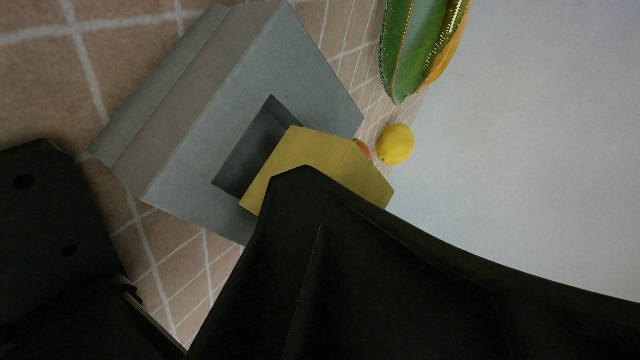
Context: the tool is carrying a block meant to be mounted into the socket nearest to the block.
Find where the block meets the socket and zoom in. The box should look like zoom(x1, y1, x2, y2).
zoom(150, 20, 420, 290)
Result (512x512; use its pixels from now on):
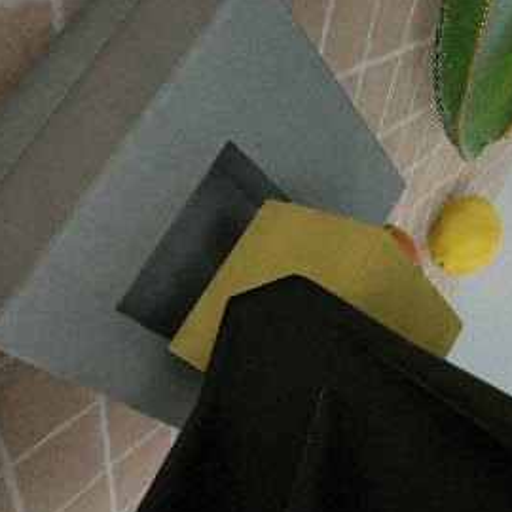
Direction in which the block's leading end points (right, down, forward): [-0.69, -0.27, 0.67]

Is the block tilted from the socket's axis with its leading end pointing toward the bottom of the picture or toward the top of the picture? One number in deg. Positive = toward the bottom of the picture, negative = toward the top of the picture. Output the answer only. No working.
0
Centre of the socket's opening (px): (239, 273)
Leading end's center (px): (270, 310)
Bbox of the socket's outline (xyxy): [113, 135, 333, 388]
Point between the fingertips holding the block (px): (305, 315)
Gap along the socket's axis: 5.2 mm

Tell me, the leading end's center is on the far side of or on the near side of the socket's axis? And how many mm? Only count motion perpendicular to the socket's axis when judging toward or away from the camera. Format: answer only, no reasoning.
Far side, 7.4 mm

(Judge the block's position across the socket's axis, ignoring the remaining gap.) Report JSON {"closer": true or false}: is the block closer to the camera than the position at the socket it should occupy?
{"closer": false}
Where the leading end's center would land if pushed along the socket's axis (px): (255, 303)
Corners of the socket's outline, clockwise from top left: (231, 135), (333, 245), (246, 388), (113, 309)
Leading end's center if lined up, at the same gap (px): (254, 279)
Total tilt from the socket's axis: 0°
